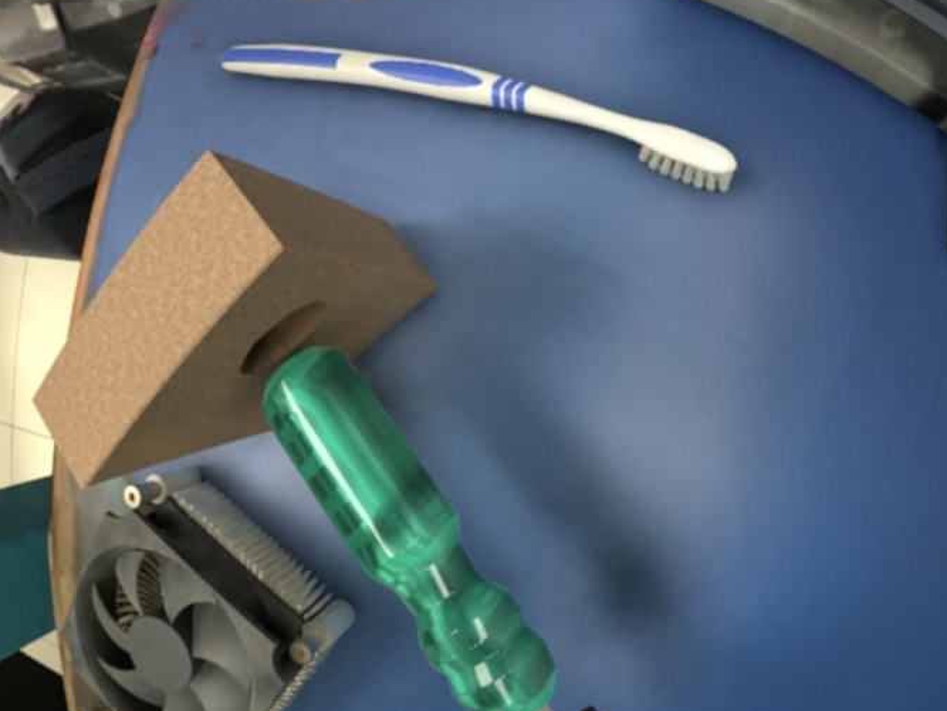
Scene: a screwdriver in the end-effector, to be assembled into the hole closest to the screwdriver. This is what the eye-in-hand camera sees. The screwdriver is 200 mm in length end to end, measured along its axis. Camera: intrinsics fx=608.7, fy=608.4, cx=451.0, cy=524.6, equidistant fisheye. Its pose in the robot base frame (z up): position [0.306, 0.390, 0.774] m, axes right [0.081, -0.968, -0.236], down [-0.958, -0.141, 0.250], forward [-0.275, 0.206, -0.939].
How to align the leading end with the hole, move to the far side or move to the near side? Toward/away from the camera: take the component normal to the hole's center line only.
Near side

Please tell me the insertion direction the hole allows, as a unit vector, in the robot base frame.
[0.74, 0.67, 0.00]

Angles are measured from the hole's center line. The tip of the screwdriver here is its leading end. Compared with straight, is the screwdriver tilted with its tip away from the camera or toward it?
It's tilted with its tip away from the camera.

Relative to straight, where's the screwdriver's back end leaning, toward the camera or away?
It's leaning toward the camera.

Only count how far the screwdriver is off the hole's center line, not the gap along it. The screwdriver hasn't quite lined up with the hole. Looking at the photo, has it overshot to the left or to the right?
It has overshot to the left.

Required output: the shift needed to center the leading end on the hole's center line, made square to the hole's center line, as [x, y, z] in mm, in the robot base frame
[4.0, -4.4, 7.4]

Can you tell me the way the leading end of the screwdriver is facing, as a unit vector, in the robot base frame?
[0.73, 0.68, -0.08]

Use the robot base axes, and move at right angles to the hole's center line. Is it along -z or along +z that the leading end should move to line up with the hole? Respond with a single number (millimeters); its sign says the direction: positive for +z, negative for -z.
7.4

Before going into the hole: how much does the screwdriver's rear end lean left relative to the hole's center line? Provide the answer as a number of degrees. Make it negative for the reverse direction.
1

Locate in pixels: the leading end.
(292, 369)

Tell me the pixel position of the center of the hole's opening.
(283, 338)

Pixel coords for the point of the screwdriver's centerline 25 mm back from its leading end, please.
(350, 452)

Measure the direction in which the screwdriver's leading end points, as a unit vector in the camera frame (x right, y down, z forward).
[-0.58, -0.81, 0.01]

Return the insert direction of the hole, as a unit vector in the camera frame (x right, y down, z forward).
[-0.59, -0.80, -0.07]

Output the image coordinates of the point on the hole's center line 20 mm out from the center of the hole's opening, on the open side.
(333, 406)

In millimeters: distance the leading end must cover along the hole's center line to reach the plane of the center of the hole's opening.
4.7 mm

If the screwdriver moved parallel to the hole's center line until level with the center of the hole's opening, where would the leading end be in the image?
(281, 354)

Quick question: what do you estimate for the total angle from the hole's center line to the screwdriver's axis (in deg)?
4
